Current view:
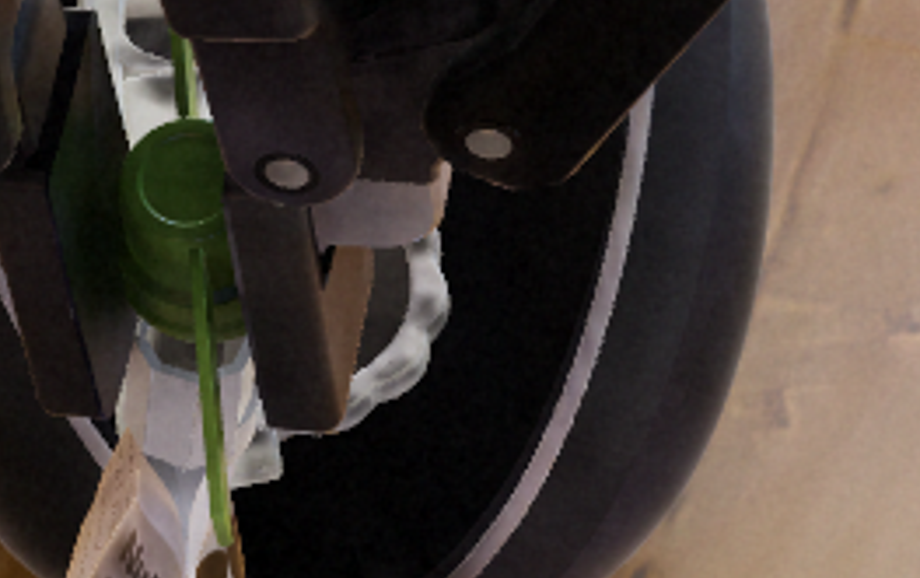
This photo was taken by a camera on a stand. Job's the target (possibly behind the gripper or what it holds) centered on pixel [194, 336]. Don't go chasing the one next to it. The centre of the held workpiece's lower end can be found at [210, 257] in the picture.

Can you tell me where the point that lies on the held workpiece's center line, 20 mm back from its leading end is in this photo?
[189, 179]
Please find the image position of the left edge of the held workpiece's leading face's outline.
[117, 251]
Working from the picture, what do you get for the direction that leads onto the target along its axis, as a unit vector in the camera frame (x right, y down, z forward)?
[-0.09, 0.70, 0.71]
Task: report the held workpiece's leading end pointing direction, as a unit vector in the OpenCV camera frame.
[0.07, 0.35, 0.93]
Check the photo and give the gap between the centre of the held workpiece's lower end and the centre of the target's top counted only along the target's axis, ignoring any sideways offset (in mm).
10.8 mm
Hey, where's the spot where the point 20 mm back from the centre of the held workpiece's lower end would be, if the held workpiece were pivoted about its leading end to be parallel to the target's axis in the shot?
[227, 106]
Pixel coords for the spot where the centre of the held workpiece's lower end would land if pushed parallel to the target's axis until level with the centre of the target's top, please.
[201, 334]
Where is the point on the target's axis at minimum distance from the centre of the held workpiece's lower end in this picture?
[203, 259]
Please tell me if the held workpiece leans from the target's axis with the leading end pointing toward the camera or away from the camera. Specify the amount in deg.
Away, 25°
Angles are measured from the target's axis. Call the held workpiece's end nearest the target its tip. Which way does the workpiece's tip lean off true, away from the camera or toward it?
Away
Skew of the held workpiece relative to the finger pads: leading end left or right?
Left
